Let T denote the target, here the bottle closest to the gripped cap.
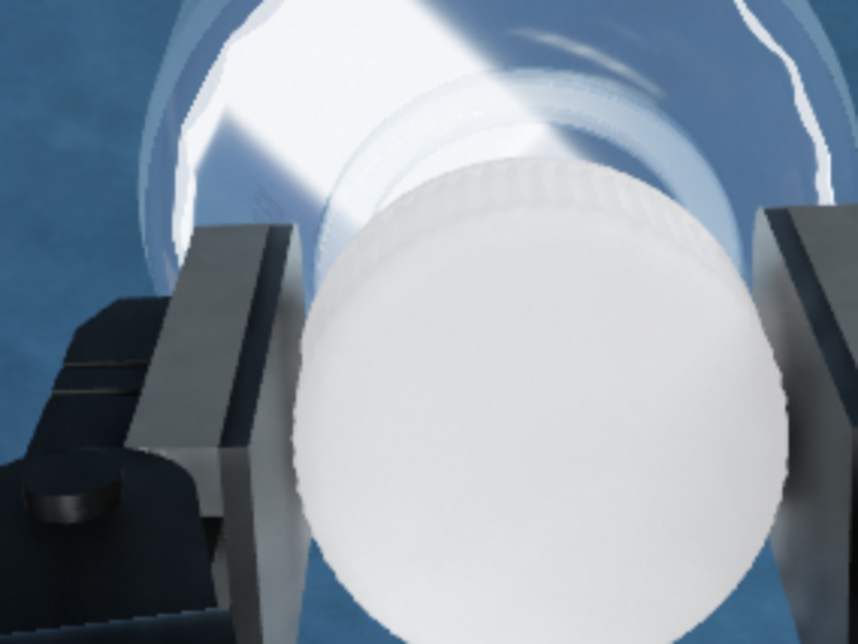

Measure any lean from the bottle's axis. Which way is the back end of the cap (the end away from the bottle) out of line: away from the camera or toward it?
Toward it

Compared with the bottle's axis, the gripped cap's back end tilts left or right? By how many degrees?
1° right

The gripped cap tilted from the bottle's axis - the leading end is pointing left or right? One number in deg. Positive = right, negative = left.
-1

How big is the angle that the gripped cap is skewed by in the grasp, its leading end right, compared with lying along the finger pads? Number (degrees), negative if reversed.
-1

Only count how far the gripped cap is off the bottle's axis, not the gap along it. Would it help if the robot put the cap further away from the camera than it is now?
No
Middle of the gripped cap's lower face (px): (531, 386)
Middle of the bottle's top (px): (528, 288)
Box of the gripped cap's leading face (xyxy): [298, 155, 765, 608]
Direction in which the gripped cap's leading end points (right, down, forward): [0.00, -0.18, 0.98]
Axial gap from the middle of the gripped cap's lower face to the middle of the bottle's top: 12.8 mm
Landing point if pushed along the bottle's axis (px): (524, 314)
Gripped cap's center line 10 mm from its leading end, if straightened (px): (537, 451)
